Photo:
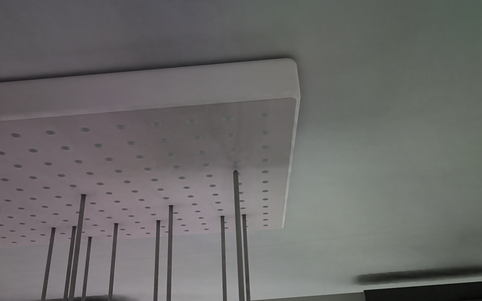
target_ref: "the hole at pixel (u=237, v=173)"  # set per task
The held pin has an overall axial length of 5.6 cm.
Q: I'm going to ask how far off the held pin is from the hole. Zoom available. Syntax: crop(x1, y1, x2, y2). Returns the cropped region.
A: crop(170, 130, 300, 260)
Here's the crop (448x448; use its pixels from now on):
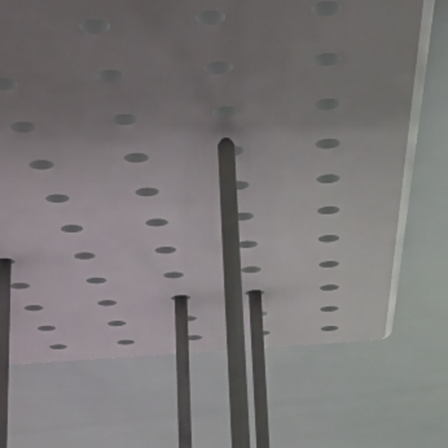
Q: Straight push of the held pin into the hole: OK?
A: Not yet. Shift the held pin 0.5 mm to the right and 5.0 mm away from the viewer. Then slide it straight in.
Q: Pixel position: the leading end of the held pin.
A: (225, 139)
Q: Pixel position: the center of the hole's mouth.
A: (231, 150)
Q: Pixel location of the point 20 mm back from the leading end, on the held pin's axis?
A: (235, 335)
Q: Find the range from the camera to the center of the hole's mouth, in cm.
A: 15.1 cm
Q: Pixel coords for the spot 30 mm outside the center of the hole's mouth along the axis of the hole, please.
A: (245, 445)
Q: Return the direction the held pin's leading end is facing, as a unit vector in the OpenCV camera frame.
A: [-0.05, -0.89, 0.45]
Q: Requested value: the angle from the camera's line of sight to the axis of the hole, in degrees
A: 67.2 degrees
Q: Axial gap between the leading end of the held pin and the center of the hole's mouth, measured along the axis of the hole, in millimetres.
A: 0.9 mm
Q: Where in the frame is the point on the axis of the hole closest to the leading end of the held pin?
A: (231, 158)
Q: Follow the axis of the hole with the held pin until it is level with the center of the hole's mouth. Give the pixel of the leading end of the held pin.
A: (225, 131)
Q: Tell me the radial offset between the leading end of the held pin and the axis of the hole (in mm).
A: 5.1 mm
